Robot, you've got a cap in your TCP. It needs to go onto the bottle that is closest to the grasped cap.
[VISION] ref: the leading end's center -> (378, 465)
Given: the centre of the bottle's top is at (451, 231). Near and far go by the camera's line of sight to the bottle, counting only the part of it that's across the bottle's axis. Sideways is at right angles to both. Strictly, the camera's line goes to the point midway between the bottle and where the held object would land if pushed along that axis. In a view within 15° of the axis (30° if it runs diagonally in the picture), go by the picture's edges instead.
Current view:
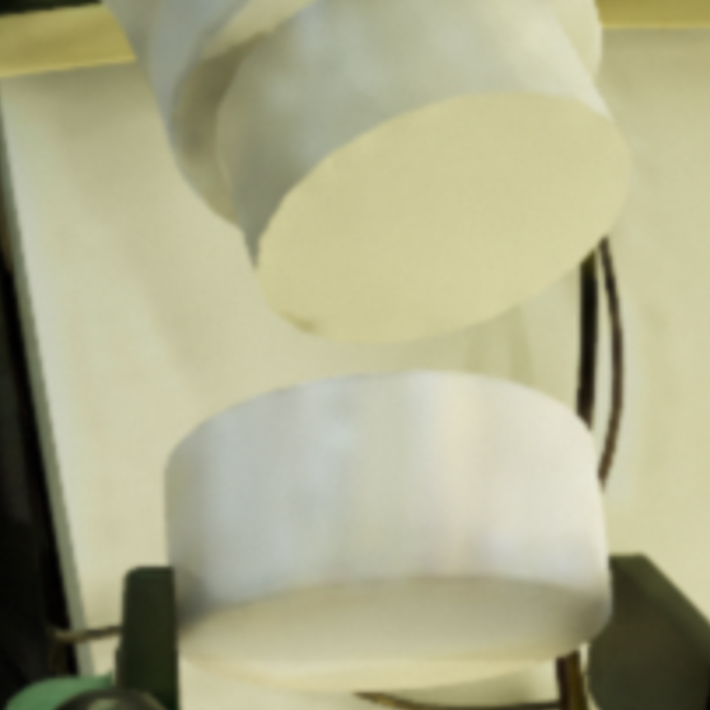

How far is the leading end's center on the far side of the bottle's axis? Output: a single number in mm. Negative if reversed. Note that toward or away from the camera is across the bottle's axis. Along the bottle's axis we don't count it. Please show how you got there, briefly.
Leading end at (378, 465), bottle at (451, 231)
Gap along the axis ≈ 22.0 mm
Pushed straight on, it lands at (337, 339)
Its miss has a component of 62.3 px to the far side
Scale that way ≈ 3.62 px/mm
Offset = 62.3 / 3.62 = 17.2 mm
So: 17.2
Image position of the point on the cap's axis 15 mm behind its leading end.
(386, 564)
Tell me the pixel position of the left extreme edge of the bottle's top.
(264, 300)
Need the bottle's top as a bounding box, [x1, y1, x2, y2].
[257, 91, 632, 343]
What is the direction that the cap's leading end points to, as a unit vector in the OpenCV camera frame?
[-0.01, -0.92, 0.39]
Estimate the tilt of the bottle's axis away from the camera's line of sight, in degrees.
57
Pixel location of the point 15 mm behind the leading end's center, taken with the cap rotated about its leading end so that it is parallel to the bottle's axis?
(408, 559)
